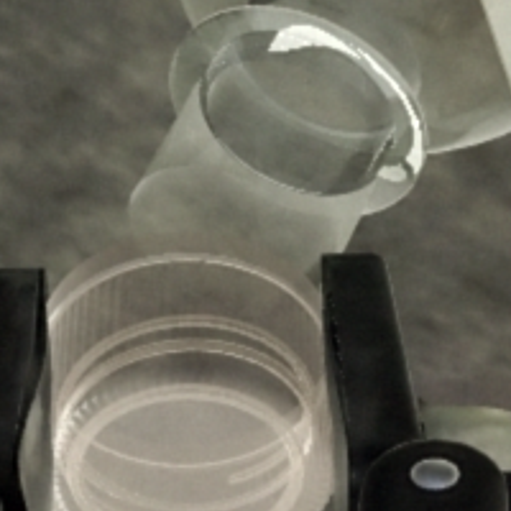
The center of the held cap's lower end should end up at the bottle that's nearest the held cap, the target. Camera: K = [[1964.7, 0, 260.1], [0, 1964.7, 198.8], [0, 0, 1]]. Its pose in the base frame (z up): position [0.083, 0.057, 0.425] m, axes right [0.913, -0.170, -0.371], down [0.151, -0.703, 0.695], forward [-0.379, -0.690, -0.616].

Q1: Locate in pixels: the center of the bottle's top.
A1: (289, 128)
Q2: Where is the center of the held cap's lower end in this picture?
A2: (185, 342)
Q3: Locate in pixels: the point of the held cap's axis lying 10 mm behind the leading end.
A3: (186, 410)
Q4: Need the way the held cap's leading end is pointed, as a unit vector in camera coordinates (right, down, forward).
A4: [-0.04, -0.63, 0.77]
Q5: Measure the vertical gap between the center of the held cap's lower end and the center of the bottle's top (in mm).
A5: 30.4
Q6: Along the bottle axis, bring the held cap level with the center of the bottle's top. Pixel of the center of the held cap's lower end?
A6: (289, 148)
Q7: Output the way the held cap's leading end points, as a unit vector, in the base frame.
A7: [-0.42, -0.08, -0.90]
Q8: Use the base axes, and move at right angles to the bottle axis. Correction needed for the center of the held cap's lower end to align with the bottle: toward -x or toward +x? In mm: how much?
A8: 0.6 mm +x
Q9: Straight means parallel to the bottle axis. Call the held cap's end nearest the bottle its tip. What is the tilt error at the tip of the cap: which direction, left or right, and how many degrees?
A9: Left, 19.2°
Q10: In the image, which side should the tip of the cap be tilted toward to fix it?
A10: Right
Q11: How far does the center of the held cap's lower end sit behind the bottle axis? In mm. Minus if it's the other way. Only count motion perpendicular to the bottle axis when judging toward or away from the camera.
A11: 3.1
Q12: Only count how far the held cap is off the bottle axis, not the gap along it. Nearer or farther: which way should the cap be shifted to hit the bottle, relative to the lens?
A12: Nearer
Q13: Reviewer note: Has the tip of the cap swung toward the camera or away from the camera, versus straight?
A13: The tip has swung 17.1° away from the camera.
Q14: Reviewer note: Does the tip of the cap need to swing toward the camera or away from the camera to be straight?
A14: The tip needs to swing 17.1° toward the camera.
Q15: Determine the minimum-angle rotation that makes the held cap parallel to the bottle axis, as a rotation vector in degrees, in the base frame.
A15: [5, -25, 0]
